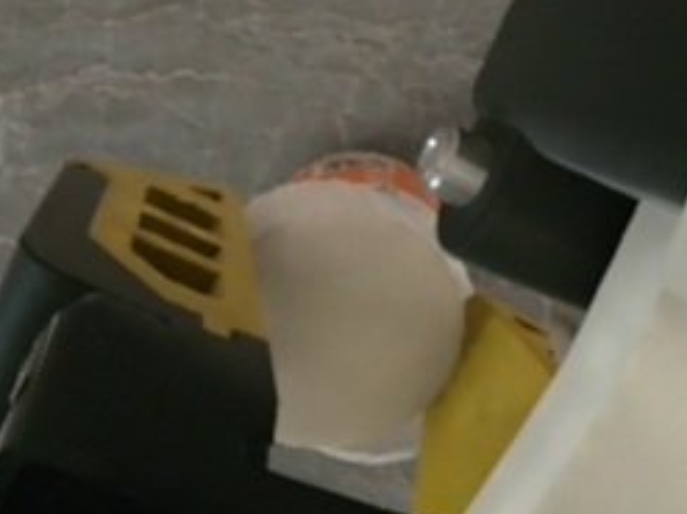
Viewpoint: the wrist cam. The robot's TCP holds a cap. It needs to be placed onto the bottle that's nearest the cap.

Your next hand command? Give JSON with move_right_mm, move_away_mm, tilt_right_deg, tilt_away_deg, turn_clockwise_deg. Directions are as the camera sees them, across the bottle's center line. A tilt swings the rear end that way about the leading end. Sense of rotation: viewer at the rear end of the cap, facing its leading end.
{"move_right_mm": 8.8, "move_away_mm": 21.7, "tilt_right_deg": -8, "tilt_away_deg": -1, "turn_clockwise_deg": 0}
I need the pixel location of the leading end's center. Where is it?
(319, 298)
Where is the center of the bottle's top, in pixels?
(378, 384)
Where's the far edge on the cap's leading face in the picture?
(329, 406)
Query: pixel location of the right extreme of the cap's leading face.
(443, 281)
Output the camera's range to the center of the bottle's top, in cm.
18.6 cm
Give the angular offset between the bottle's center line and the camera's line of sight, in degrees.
29
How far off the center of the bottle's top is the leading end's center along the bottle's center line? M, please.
0.0086 m
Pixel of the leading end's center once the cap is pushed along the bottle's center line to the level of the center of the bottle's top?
(319, 278)
